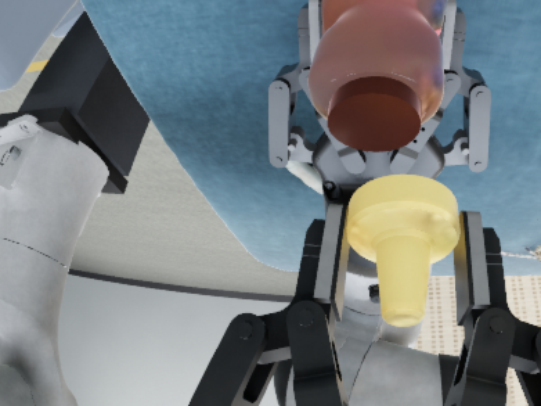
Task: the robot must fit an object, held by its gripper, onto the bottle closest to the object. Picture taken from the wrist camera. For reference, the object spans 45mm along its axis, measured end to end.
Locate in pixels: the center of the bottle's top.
[374, 125]
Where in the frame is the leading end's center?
[403, 209]
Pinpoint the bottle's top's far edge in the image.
[374, 152]
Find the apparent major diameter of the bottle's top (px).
93 px
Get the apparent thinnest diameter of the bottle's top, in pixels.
58 px
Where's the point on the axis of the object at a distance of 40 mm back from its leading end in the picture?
[402, 308]
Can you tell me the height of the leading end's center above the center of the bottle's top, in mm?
28.6 mm
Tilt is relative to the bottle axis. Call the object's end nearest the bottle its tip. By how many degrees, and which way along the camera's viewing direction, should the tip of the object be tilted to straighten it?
10° toward the camera
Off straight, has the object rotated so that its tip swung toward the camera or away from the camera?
Away from the camera
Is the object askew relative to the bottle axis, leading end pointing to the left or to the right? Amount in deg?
Right, 1°
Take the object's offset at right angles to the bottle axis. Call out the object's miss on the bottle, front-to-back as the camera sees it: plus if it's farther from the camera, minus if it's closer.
+14.6 mm
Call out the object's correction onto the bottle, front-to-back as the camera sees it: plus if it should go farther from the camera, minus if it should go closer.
-14.6 mm
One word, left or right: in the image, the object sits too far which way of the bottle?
right
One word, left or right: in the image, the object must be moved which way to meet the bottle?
left
